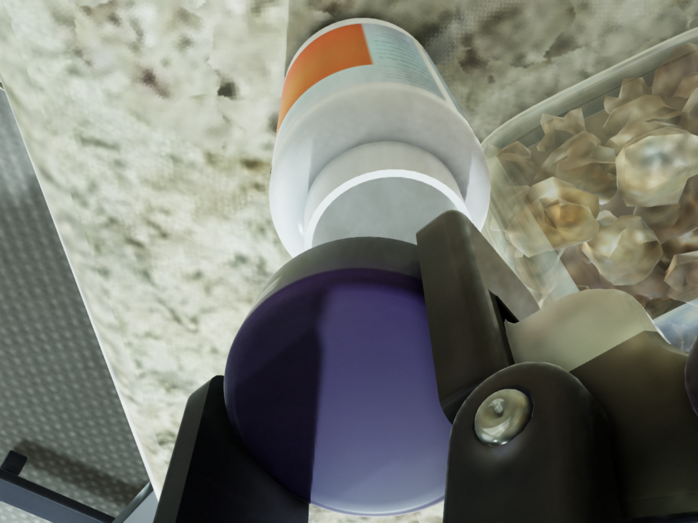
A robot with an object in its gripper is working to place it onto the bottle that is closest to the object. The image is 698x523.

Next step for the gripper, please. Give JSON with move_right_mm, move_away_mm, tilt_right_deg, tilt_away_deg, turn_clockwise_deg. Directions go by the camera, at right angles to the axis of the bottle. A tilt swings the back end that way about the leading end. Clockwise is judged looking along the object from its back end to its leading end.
{"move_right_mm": 5.9, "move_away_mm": 0.4, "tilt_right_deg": 7, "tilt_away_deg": 9, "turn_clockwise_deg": 0}
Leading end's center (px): [371, 354]
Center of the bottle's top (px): [389, 249]
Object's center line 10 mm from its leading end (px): [366, 389]
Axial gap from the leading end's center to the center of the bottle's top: 32.9 mm
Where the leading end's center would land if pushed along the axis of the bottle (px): [359, 251]
